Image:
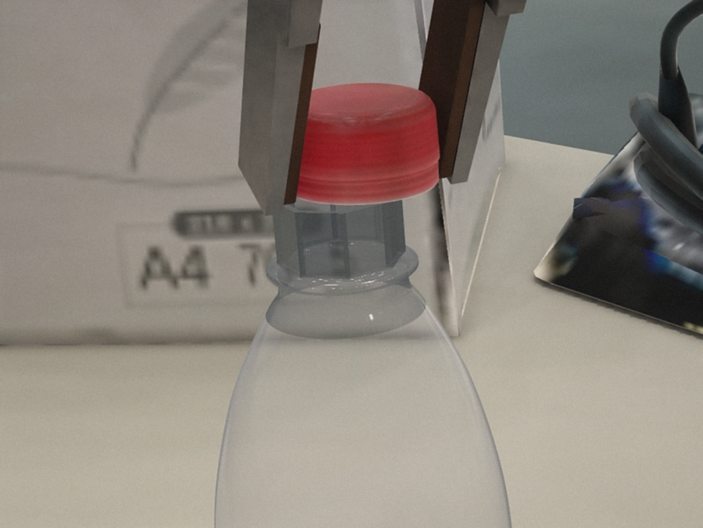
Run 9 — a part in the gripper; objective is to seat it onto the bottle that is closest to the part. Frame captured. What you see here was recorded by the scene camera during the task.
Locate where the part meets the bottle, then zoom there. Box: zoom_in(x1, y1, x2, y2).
zoom_in(230, 0, 580, 350)
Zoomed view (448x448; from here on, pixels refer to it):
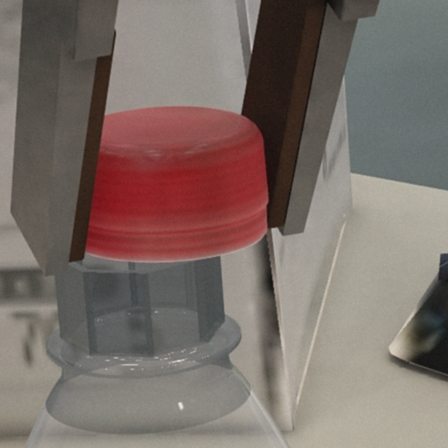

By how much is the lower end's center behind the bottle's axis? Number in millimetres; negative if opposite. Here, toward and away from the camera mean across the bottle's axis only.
-3.8

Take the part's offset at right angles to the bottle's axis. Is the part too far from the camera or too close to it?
Too close to the camera, by 3.8 mm.

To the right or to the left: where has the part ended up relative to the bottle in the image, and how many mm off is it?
To the right, 5.4 mm

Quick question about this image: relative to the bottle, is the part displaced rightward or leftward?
It's displaced rightward.

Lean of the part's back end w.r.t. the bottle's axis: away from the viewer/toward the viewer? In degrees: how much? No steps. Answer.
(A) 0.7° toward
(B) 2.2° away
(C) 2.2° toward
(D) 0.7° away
B

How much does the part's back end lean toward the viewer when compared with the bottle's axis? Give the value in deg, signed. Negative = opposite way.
-2.2

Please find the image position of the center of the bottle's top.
(136, 247)

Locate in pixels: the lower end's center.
(168, 235)

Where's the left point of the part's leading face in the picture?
(70, 240)

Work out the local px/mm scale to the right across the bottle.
6.2

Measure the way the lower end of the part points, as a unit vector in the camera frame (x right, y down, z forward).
[0.05, 0.95, 0.30]

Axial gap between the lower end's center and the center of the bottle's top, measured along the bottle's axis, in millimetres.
2.9 mm

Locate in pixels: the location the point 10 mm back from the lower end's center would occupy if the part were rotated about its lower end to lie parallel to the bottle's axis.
(164, 175)

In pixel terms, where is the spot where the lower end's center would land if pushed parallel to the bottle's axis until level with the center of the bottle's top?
(170, 252)

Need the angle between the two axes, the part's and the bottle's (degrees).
2.7
